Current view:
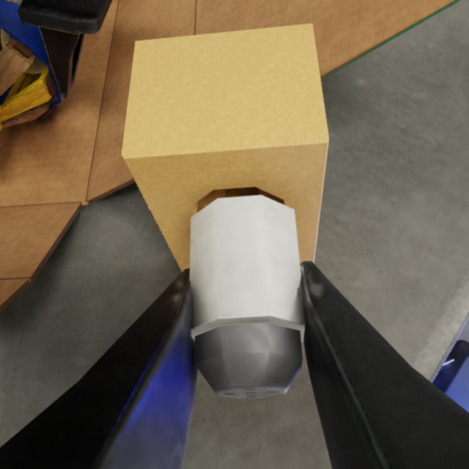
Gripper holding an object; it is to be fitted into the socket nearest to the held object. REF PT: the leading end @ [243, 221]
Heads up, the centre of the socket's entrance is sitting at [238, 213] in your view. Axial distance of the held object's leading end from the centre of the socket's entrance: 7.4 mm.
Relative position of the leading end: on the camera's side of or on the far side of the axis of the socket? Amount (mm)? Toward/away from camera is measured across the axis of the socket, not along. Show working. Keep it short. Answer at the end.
Leading end at [243, 221], socket at [238, 213]
Gap along the axis ≈ 7.4 mm
Pushed straight in, it lands at [243, 193]
Its miss has a component of 19.8 px towards the camera
Scale that way ≈ 2.18 px/mm
Offset = 19.8 / 2.18 = 9.1 mm
So: 9.1 mm to the camera's side

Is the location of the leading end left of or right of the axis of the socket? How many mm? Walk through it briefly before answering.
Leading end at [243, 221], socket at [238, 213]
Gap along the axis ≈ 7.4 mm
Pushed straight in, it lands at [243, 193]
Its miss has a component of 4.7 px right
Scale that way ≈ 4.15 px/mm
Offset = 4.7 / 4.15 = 1.1 mm
So: 1.1 mm right

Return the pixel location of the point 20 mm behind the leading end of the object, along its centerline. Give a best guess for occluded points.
[247, 306]

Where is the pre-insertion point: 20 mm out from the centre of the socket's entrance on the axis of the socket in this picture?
[240, 289]

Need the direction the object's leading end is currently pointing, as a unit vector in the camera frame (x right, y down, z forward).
[-0.03, -0.88, 0.47]

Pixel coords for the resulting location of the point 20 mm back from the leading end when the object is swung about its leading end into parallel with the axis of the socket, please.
[246, 306]
